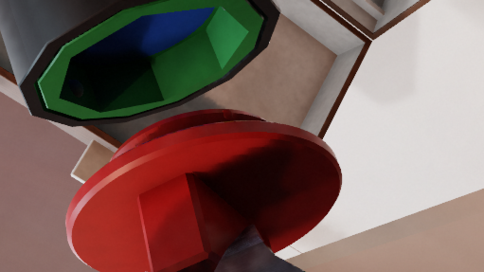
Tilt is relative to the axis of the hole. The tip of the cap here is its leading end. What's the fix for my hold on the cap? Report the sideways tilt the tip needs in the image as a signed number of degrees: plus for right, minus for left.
-5°
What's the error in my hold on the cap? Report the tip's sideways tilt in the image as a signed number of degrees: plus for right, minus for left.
5°
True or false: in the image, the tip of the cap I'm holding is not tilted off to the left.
True
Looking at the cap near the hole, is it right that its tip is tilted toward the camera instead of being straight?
No
